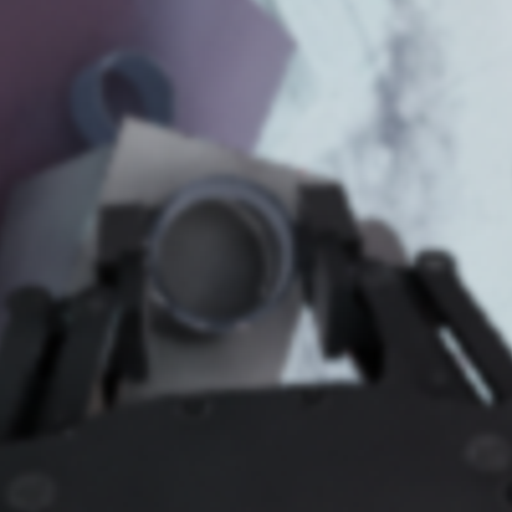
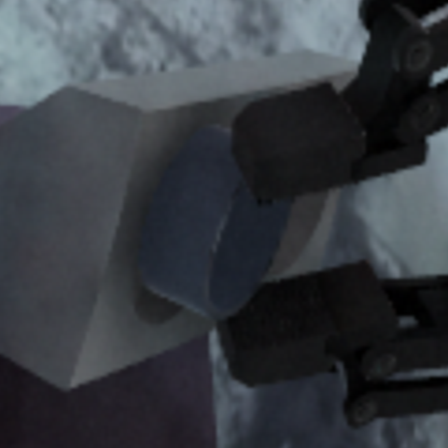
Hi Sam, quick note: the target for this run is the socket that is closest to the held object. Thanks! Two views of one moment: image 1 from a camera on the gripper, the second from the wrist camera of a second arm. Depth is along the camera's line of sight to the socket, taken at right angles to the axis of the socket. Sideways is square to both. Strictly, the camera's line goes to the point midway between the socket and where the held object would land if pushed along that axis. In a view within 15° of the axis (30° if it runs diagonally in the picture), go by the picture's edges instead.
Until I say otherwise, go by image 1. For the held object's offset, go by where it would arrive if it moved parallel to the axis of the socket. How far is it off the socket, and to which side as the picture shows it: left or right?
6.0 mm to the right
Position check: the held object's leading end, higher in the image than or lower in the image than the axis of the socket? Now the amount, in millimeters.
higher, 0.9 mm
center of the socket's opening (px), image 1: [191, 264]
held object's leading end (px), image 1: [220, 259]
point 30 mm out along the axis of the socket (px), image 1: [194, 244]
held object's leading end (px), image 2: [188, 209]
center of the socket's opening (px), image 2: [186, 236]
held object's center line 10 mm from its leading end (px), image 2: [232, 227]
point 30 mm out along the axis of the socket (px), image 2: [321, 290]
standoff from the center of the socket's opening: 0.3 mm
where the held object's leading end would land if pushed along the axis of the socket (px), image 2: [187, 209]
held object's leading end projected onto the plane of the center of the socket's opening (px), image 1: [220, 259]
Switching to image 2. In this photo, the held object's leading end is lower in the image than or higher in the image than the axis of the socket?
higher
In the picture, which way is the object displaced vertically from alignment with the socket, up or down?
Up
